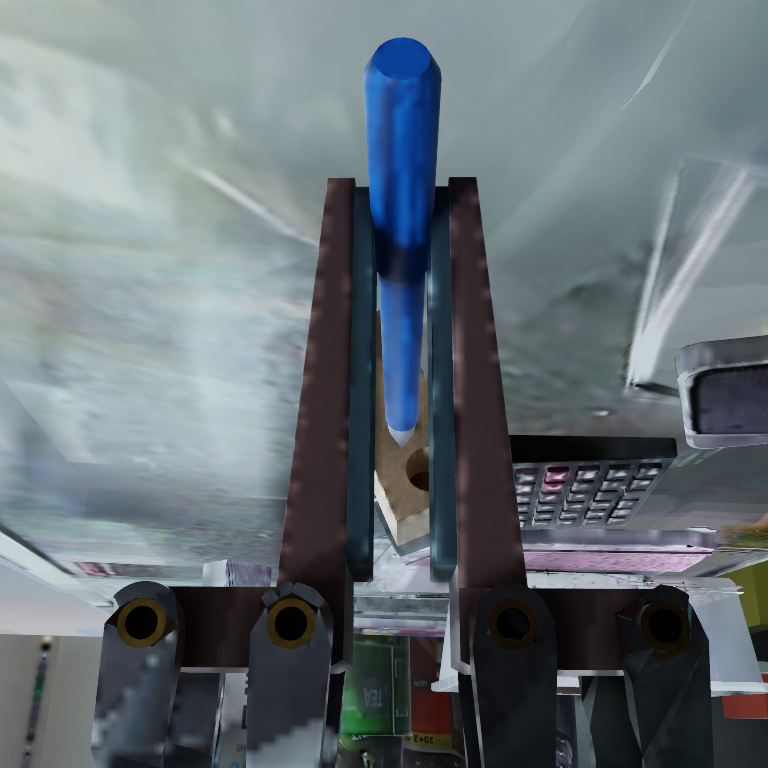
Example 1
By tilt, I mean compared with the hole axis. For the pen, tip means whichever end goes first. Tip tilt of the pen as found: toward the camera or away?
As found, the tip is tilted 2° toward the camera.

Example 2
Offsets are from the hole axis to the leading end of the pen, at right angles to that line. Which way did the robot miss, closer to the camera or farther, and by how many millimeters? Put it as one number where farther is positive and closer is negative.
+4.5 mm

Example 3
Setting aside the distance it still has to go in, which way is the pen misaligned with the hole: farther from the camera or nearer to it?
Farther

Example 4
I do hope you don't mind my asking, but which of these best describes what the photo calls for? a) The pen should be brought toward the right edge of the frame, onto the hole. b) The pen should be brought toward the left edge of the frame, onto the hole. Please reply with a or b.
a

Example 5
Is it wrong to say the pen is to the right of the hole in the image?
Yes
